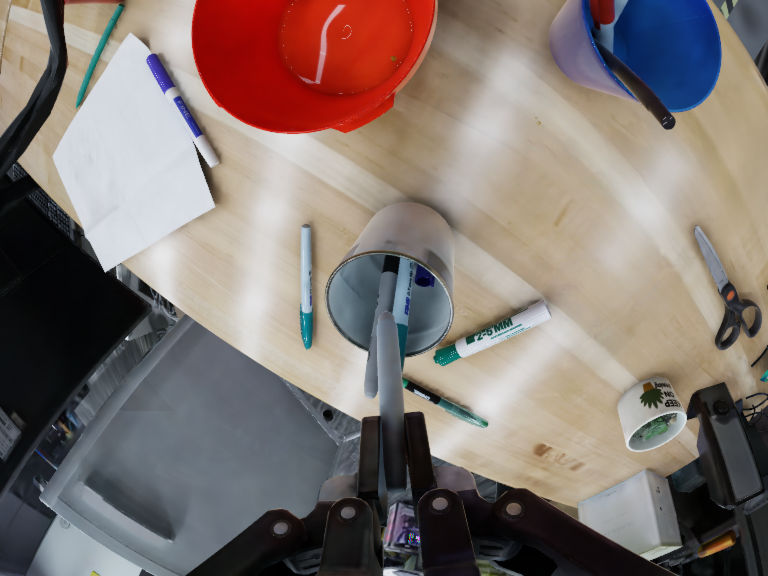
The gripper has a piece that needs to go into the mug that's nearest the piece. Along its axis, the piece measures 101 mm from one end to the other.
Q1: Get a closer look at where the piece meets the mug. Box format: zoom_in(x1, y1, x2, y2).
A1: zoom_in(260, 220, 480, 440)
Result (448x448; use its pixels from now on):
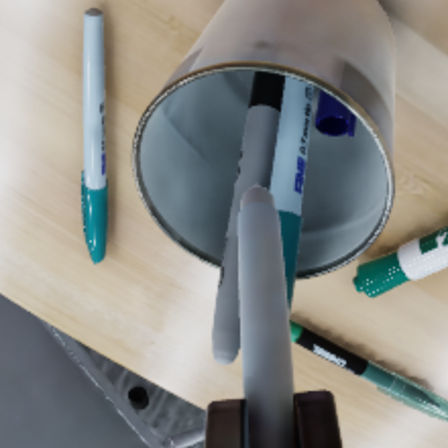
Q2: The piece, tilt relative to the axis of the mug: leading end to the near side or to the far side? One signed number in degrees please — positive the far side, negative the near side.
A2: 5
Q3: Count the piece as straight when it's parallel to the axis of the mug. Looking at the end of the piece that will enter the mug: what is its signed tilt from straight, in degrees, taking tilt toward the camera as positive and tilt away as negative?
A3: -5°
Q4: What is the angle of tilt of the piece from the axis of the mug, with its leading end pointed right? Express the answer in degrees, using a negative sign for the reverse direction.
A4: -12
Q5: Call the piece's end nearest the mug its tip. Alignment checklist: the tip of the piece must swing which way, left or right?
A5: right
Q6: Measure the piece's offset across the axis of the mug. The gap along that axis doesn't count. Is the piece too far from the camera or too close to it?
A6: Too close to the camera, by 5.0 mm.
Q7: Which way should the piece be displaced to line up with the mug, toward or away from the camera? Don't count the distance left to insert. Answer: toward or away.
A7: away
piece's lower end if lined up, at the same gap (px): [254, 198]
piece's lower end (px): [256, 183]
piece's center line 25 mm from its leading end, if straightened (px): [235, 245]
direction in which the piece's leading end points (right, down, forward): [-0.03, -0.52, 0.85]
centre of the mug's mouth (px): [258, 186]
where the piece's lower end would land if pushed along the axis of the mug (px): [260, 171]
